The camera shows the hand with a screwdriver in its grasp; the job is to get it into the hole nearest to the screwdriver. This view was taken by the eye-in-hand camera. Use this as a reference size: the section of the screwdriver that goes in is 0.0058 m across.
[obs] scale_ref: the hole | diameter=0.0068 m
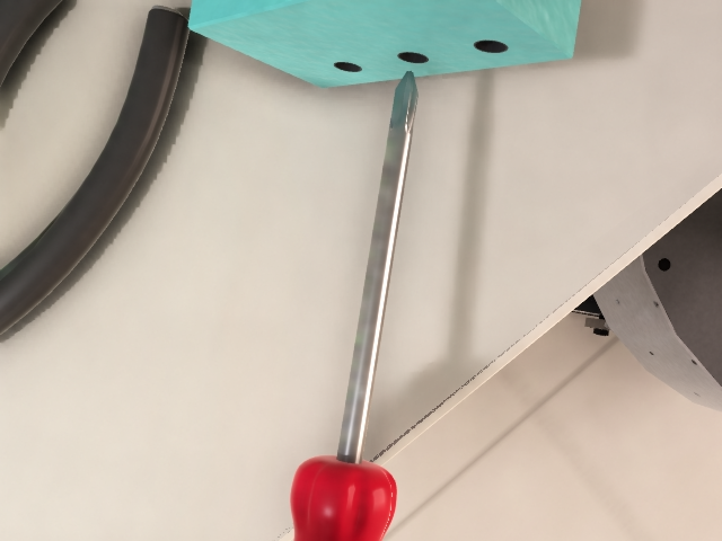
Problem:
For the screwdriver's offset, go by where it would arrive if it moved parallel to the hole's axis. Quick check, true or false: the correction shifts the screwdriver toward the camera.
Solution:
False
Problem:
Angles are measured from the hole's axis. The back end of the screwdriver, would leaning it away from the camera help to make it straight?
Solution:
Yes
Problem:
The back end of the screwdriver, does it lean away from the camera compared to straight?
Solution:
No
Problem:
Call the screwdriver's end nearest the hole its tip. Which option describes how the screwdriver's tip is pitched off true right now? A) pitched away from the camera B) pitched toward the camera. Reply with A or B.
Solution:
A
